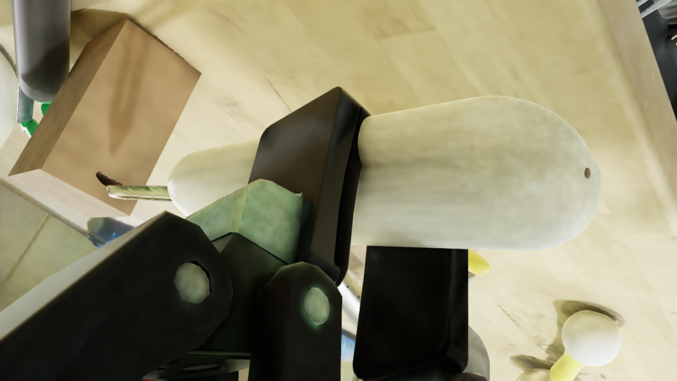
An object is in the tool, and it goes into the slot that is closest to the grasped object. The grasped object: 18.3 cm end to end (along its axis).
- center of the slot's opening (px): [108, 181]
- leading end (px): [110, 195]
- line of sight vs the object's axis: 21°
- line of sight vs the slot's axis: 21°
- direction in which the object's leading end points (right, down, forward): [-0.66, 0.03, 0.75]
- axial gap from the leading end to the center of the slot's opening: 8.4 mm
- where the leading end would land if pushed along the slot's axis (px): [102, 196]
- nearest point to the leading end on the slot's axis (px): [116, 180]
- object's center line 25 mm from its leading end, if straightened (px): [139, 192]
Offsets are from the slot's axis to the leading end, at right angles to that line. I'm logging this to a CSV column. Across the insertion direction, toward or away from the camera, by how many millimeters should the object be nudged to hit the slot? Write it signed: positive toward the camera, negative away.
-3.0
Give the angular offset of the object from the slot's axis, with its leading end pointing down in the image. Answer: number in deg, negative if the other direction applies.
-1
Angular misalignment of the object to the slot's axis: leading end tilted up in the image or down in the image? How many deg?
up, 1°
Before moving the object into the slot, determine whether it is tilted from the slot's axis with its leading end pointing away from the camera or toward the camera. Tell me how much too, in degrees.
0°
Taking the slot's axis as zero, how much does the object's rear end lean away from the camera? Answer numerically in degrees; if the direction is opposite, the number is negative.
0
